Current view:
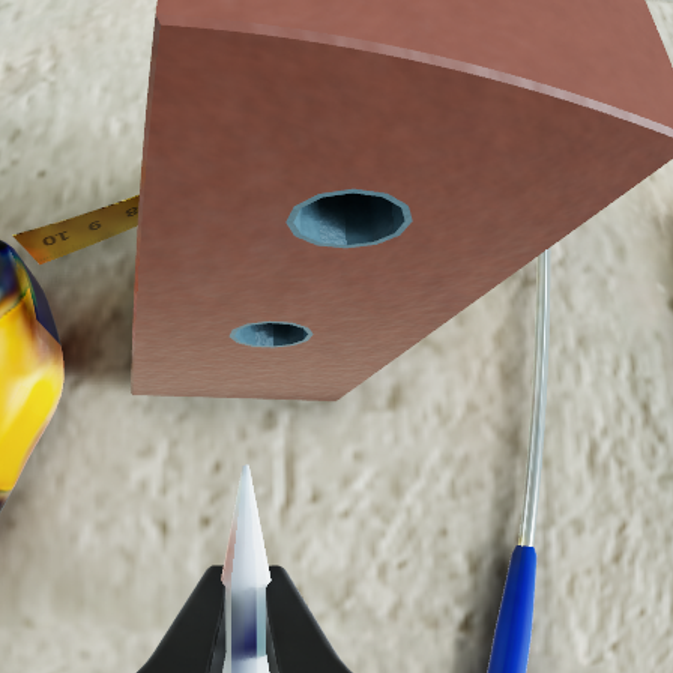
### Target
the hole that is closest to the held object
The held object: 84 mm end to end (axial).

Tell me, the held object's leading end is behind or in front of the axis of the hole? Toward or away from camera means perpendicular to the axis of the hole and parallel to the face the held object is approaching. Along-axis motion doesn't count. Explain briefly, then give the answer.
Leading end at [245, 465], hole at [271, 335]
Gap along the axis ≈ 23.4 mm
Pushed straight in, it lands at [244, 321]
Its miss has a component of 14.3 px toward the viewer
Scale that way ≈ 1.94 px/mm
Offset = 14.3 / 1.94 = 7.4 mm
So: in front
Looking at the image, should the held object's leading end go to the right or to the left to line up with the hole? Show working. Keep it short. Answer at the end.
Leading end at [245, 465], hole at [271, 335]
Gap along the axis ≈ 23.4 mm
Pushed straight in, it lands at [244, 321]
Its miss has a component of 26.3 px to the left
Scale that way ≈ 5.99 px/mm
Offset = 26.3 / 5.99 = 4.4 mm
So: right
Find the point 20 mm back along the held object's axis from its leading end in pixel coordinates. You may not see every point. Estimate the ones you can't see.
[246, 595]
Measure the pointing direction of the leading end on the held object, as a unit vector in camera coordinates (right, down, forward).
[-0.01, -0.99, 0.16]
